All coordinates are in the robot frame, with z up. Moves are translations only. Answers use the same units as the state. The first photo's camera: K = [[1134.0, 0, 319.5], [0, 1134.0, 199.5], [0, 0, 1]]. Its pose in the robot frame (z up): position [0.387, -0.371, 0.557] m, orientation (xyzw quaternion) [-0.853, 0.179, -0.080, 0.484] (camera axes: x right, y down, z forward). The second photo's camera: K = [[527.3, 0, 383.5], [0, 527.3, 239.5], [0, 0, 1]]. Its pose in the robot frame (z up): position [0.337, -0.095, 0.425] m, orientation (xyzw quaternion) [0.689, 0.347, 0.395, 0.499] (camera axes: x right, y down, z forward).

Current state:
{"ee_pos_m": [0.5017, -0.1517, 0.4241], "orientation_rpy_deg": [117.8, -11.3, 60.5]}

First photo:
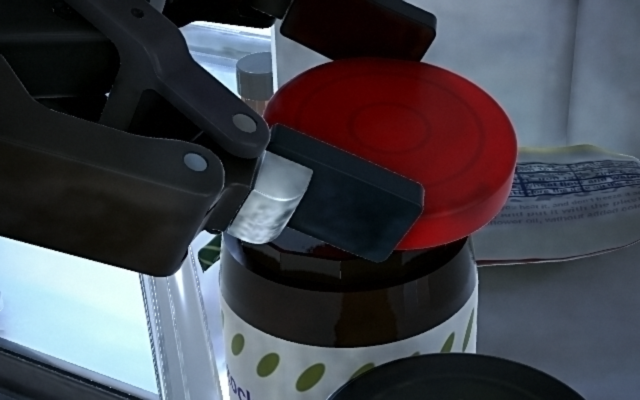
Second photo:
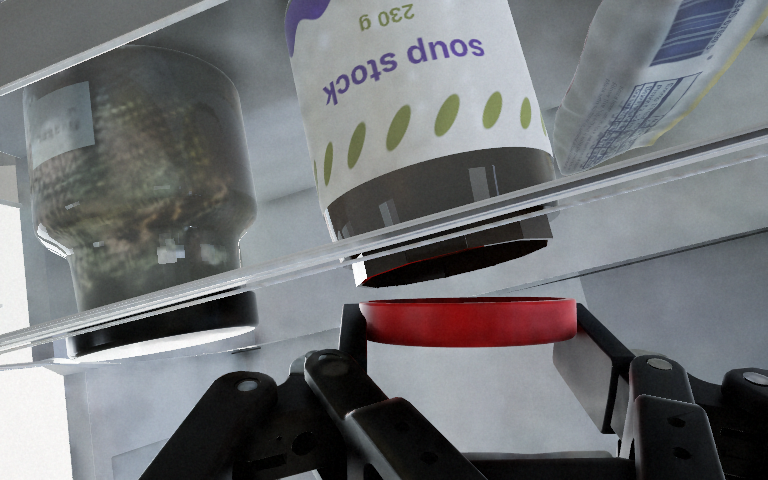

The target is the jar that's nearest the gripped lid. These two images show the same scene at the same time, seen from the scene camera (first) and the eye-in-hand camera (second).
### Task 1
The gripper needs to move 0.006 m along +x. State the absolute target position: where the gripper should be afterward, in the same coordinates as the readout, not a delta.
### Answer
[0.5077, -0.1517, 0.4241]
